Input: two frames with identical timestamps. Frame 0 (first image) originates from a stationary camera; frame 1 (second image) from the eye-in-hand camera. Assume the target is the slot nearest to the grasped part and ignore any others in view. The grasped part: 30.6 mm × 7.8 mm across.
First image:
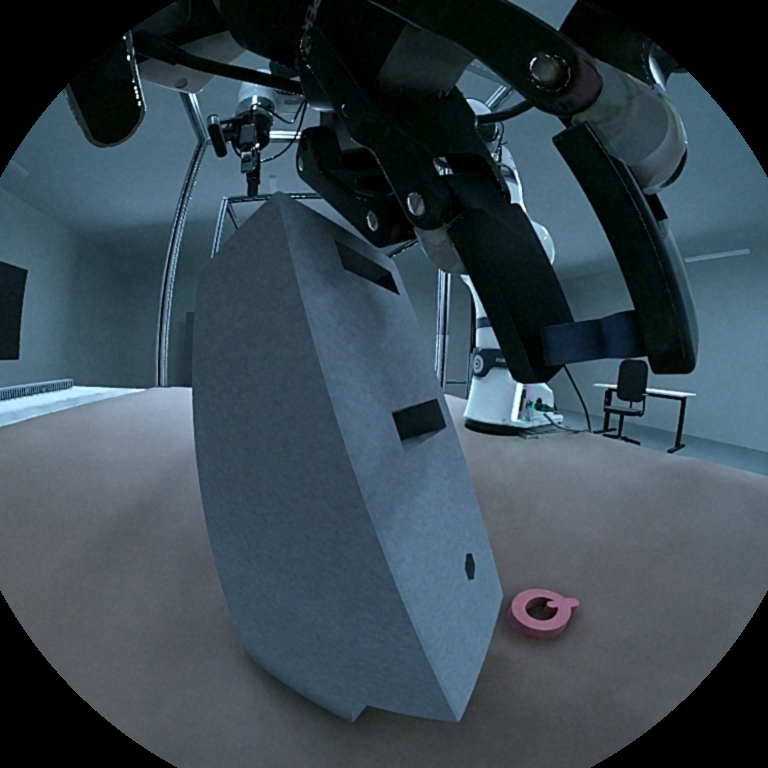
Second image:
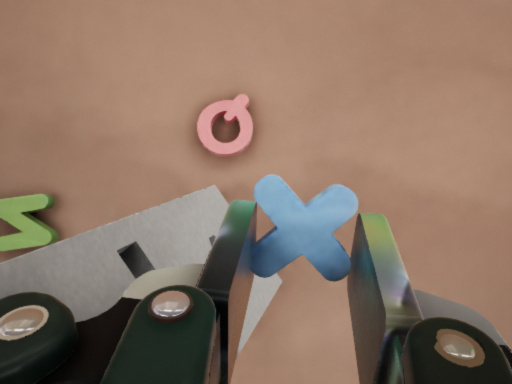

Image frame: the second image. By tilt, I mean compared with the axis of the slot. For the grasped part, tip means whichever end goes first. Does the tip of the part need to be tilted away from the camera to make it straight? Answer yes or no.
yes
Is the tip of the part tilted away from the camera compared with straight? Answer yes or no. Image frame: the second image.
no
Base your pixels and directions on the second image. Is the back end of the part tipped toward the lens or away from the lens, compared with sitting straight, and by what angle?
Away from the lens, 11°
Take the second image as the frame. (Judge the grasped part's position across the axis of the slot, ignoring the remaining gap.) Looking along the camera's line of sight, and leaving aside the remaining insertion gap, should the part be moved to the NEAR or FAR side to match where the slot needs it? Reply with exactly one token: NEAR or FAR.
FAR
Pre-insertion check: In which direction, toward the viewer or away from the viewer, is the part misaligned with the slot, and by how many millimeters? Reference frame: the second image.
Toward the viewer, 6 mm
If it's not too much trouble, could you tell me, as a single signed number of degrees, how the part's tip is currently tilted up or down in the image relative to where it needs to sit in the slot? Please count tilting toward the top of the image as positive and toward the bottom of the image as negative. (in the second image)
-7°
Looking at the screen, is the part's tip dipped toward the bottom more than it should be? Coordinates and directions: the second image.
Yes
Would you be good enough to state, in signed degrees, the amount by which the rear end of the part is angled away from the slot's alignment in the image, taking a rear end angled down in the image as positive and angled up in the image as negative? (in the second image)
-7°
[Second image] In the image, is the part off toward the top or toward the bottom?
Bottom
